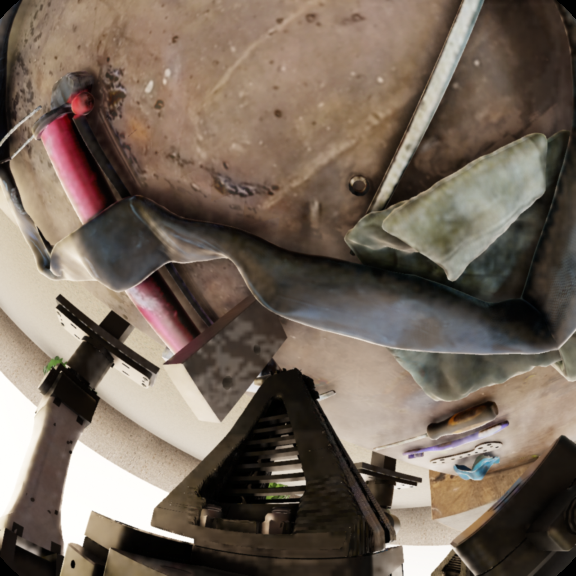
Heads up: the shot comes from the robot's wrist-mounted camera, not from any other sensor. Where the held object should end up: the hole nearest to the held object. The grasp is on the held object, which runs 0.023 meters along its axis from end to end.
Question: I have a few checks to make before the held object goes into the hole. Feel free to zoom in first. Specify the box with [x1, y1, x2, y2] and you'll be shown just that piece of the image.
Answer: [180, 340, 280, 440]
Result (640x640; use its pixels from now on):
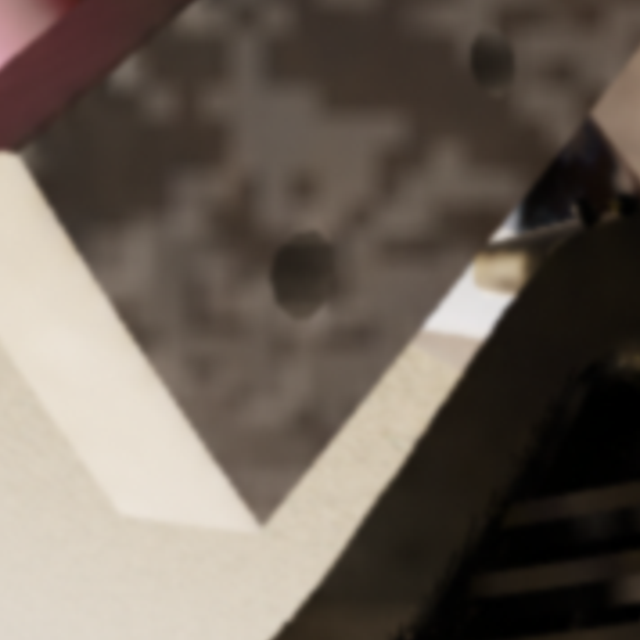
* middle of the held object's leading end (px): (485, 268)
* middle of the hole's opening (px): (305, 274)
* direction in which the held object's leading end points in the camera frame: [-0.83, 0.26, 0.49]
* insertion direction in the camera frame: [-0.83, 0.24, 0.50]
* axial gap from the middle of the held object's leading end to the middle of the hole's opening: 22.9 mm
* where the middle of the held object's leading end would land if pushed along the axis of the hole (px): (275, 274)
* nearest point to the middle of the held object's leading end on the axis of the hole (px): (515, 266)
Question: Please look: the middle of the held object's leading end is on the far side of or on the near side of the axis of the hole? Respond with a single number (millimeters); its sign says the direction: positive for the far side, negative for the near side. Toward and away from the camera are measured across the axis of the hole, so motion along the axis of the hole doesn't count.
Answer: -3.5
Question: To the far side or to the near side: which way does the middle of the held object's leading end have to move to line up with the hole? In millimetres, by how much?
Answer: far side, 3.5 mm
